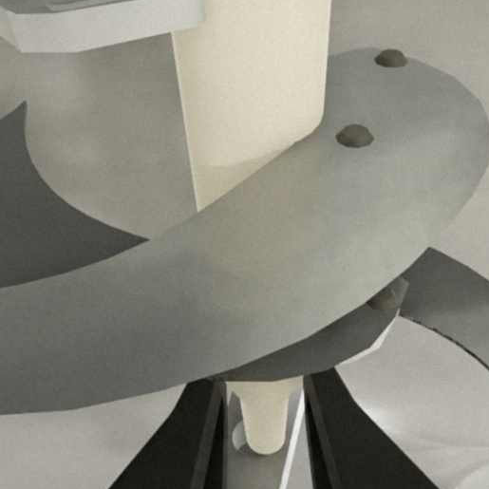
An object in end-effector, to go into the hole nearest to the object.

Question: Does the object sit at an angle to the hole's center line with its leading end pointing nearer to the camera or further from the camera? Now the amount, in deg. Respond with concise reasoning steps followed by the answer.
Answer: If it were straight, the object would be seen about 27° from end-on
It's seen about 31° from end-on
Its back end leans 31 - 27 = 4° further from the camera, so its leading end points nearer to the camera
=> Nearer, 4°
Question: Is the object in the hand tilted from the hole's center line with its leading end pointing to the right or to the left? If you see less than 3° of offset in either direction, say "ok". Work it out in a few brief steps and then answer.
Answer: Leading end at (265, 437)
50 mm back along its center line: (261, 328)
If it were straight, that would be at (266, 340)
The difference has a component of 4.8 px to the left
At about 4.22 px/mm, that's 4.8 / 4.22 = 1.1 mm
Its back end leans asin(1.1 / 50) = 1° that way, so its leading end points to the right
=> ok
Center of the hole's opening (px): (255, 436)
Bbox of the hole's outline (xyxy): [232, 416, 278, 457]
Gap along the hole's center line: 3.0 mm
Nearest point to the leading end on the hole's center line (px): (255, 432)
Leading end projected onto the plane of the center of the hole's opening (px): (265, 442)
